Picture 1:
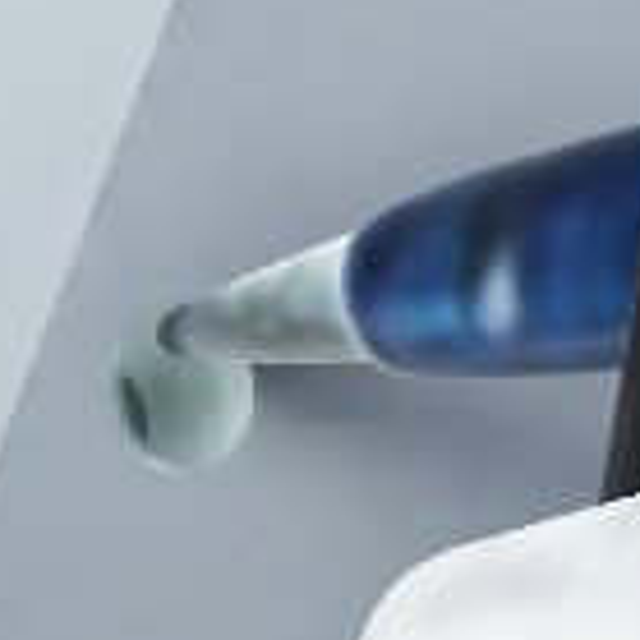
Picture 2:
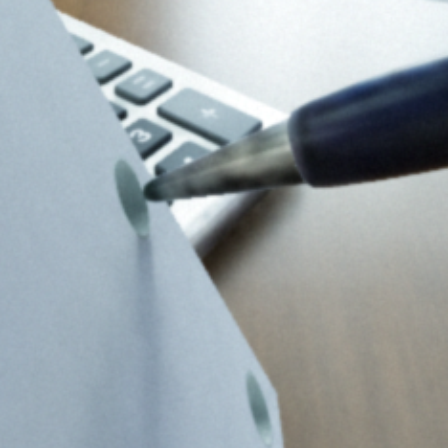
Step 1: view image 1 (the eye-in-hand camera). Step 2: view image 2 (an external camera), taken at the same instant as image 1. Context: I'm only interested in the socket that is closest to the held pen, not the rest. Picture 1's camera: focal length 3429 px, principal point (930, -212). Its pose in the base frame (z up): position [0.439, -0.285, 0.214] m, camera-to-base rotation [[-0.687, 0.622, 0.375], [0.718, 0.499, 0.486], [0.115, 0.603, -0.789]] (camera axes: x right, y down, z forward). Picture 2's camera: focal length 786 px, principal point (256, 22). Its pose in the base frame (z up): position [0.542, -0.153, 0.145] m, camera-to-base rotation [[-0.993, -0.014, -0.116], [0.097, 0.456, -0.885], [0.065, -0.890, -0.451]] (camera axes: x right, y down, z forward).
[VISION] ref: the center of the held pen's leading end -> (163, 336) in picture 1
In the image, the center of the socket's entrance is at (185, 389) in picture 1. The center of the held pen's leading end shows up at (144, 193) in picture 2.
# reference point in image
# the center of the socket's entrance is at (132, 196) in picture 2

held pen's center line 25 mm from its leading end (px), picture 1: (522, 273)
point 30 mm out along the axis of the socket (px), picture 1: (549, 257)
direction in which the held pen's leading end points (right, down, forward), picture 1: [-0.78, 0.21, 0.60]
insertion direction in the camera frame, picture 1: [-0.67, 0.31, 0.67]
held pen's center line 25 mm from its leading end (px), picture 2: (380, 127)
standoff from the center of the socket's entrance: 0.4 mm
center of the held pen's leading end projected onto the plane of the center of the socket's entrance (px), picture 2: (140, 195)
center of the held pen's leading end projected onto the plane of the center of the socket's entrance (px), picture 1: (159, 337)
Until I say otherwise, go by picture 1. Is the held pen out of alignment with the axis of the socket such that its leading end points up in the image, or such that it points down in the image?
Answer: up
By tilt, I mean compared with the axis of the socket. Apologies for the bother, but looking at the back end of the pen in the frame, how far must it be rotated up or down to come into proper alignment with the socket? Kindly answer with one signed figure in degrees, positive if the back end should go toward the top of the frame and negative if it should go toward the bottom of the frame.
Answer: +7°
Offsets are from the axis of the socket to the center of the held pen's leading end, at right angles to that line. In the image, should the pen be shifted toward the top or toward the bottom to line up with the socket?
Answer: Toward the bottom
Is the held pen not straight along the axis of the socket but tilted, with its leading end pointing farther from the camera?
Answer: no
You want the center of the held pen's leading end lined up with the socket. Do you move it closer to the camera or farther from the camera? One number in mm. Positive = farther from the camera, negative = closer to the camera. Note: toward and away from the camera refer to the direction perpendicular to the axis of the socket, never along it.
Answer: 0.4
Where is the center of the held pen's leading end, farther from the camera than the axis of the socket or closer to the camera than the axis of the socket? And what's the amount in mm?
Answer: closer, 0.4 mm
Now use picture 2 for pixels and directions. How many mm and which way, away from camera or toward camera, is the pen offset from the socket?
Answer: 2.8 mm away from the camera.
